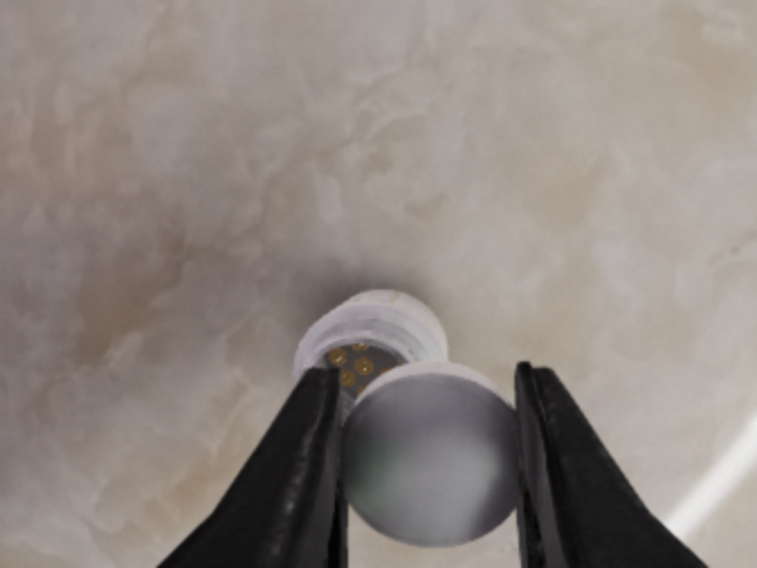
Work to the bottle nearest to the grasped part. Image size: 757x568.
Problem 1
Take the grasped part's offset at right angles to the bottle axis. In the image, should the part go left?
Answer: Yes
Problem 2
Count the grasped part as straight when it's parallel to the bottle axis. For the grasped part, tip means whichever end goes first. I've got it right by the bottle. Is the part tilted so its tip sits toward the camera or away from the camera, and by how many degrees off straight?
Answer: Tip away from the camera, 3.3°
